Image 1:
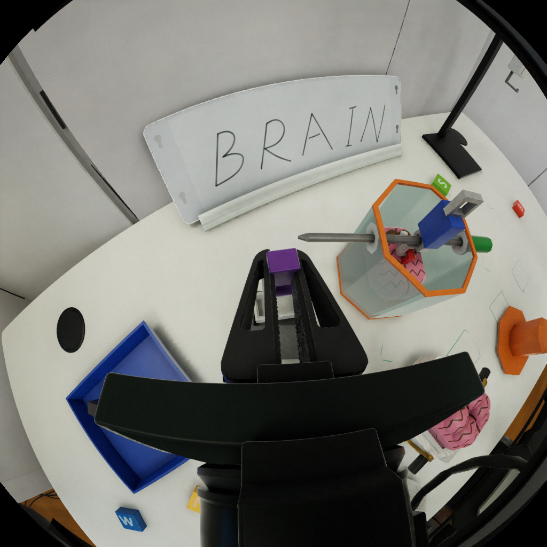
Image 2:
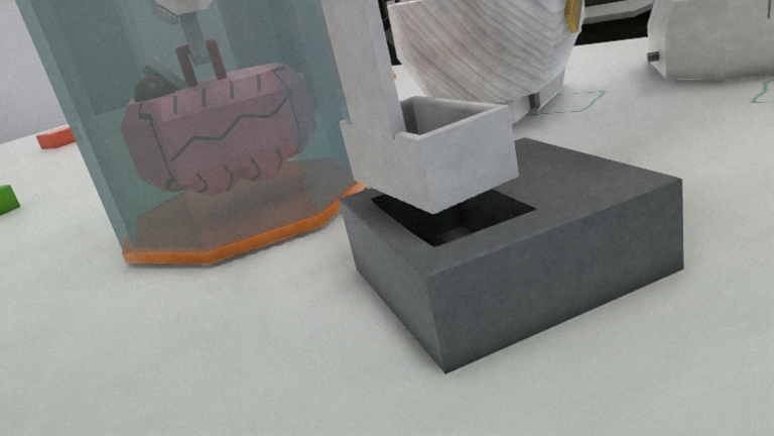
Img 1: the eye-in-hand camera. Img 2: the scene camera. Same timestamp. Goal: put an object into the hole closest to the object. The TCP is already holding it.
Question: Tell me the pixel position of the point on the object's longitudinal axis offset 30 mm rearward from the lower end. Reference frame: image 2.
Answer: [403, 51]
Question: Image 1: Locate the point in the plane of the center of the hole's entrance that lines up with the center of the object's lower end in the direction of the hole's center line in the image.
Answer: [275, 308]
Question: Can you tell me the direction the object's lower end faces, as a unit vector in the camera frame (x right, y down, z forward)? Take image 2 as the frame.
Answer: [0.22, 0.90, 0.38]
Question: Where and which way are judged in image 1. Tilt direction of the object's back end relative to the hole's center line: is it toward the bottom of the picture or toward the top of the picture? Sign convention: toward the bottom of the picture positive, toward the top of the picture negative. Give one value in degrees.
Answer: -1
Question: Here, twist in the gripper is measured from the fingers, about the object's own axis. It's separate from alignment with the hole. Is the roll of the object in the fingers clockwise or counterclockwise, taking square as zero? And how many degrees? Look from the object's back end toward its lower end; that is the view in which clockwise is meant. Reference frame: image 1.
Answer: counterclockwise, 7°
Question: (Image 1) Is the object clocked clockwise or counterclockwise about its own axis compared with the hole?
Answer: counterclockwise
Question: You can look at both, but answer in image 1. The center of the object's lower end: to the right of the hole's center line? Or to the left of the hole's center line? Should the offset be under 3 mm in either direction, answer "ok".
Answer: ok
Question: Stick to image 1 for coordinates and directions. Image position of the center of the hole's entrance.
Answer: [275, 311]
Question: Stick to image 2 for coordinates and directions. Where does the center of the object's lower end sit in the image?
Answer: [429, 178]
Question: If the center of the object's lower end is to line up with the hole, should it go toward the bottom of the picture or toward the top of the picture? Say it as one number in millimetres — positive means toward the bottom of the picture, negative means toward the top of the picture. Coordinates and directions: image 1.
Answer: 2.2
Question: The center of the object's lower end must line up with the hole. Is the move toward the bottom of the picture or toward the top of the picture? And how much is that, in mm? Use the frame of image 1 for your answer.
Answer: down, 2.2 mm
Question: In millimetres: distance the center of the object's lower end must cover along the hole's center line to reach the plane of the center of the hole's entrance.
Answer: 7.0 mm
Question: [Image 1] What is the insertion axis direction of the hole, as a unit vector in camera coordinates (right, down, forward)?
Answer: [-0.03, 0.32, 0.95]
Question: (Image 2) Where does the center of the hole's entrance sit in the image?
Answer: [443, 203]
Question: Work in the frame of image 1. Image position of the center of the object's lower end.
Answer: [276, 307]
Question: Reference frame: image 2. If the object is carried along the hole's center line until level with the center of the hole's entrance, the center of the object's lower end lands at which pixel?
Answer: [434, 205]
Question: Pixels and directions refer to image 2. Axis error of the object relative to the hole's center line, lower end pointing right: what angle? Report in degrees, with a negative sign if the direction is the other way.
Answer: 1
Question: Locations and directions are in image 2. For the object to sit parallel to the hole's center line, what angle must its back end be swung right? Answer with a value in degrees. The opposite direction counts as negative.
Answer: 1
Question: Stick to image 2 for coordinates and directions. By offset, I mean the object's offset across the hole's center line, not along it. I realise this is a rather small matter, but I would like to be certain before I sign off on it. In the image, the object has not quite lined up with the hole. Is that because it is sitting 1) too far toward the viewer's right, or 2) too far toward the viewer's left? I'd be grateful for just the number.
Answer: 2
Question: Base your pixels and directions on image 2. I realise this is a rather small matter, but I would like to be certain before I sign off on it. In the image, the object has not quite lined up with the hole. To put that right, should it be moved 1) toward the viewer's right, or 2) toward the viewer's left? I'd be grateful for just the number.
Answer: 1
